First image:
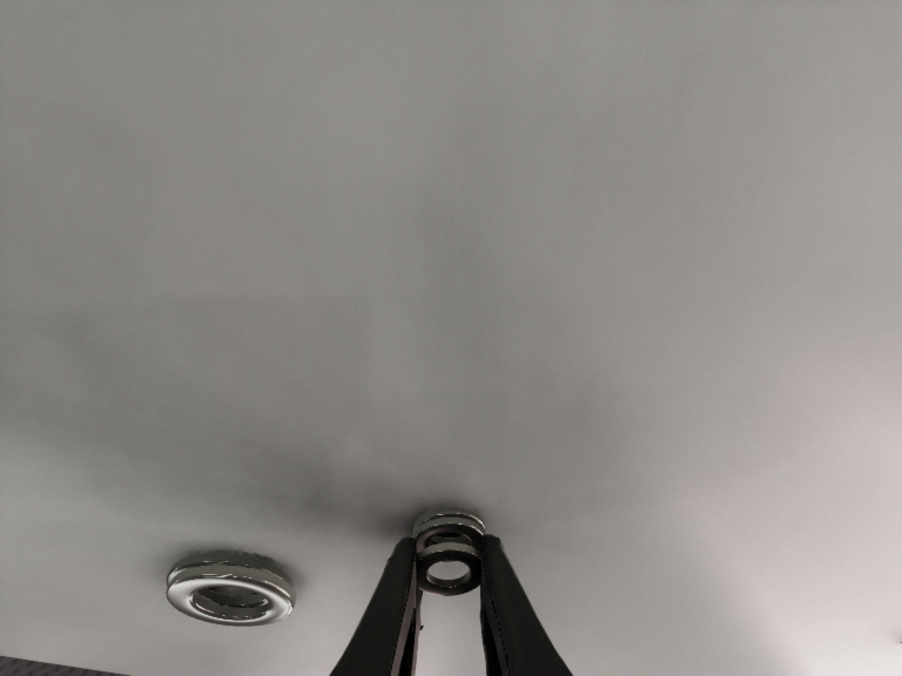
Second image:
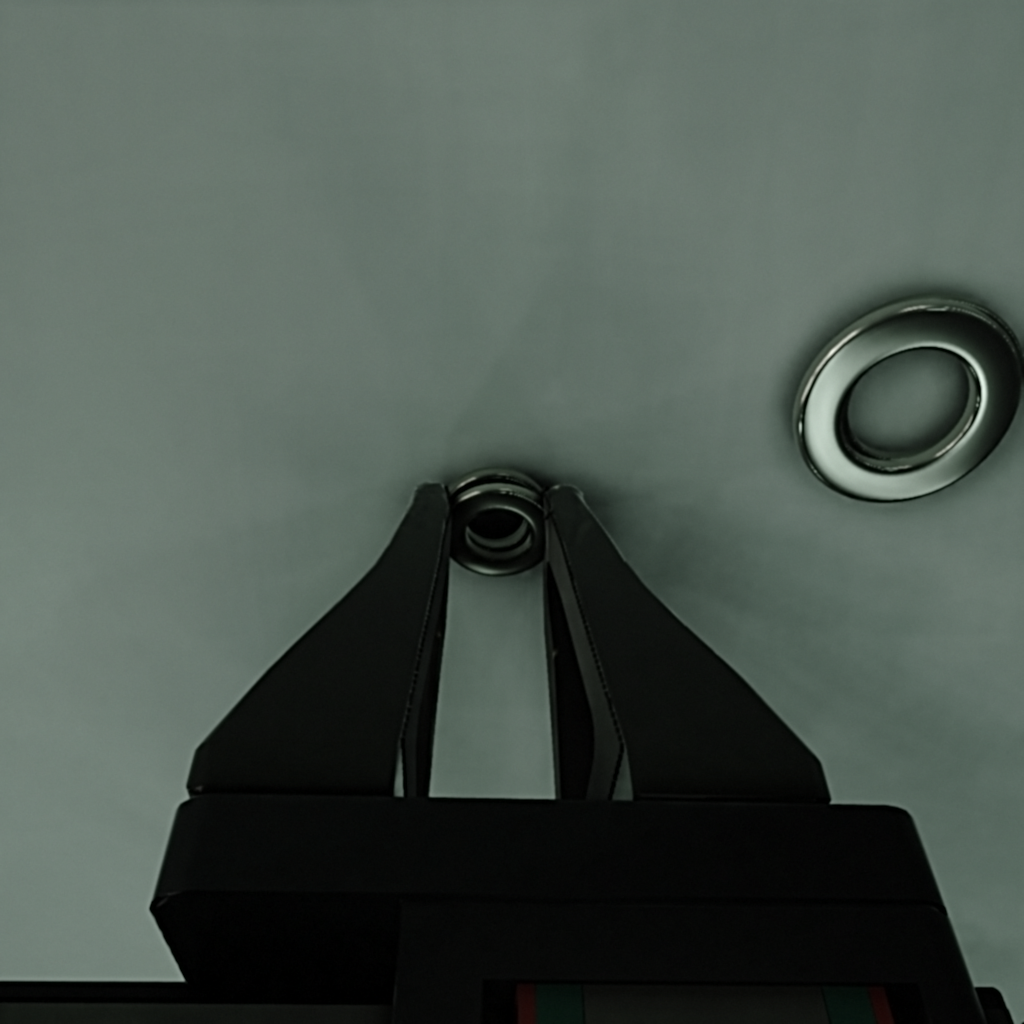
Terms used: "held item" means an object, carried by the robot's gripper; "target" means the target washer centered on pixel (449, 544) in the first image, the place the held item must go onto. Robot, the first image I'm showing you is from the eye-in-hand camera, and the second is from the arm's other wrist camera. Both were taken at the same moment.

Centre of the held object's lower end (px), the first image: [448, 566]
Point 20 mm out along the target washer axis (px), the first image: [451, 642]
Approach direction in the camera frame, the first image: [-0.03, -0.53, 0.85]
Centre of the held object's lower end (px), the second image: [498, 528]
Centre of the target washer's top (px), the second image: [496, 522]
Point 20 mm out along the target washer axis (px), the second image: [496, 594]
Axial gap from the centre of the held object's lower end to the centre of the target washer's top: 0.44 cm
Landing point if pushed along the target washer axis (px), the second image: [498, 513]
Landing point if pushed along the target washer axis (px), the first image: [448, 548]
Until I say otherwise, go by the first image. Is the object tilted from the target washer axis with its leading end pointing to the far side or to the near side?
Far side
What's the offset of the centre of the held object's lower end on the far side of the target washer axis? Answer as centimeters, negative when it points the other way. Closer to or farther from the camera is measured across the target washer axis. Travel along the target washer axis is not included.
0.19
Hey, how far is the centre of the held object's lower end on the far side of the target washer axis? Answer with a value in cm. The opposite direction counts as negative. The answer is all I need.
0.19
